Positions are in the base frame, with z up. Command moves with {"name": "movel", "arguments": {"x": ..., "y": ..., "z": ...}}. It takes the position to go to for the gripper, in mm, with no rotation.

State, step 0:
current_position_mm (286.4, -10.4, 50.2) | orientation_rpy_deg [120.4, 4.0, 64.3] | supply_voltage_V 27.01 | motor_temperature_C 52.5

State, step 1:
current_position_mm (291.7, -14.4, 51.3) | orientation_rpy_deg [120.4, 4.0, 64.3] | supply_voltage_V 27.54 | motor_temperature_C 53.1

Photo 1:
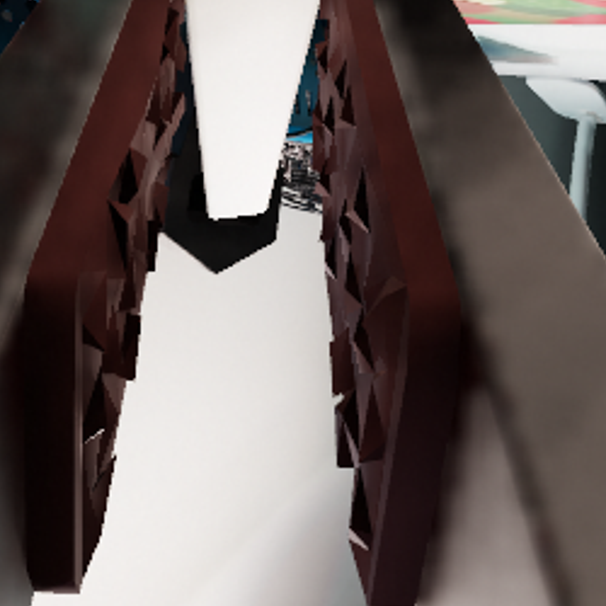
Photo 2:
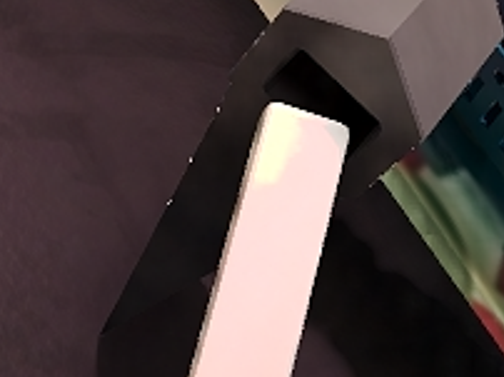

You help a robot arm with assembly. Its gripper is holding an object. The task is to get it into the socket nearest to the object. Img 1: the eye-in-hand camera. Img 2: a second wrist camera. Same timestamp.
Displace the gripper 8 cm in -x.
{"name": "movel", "arguments": {"x": 211.7, "y": -14.4, "z": 51.3}}
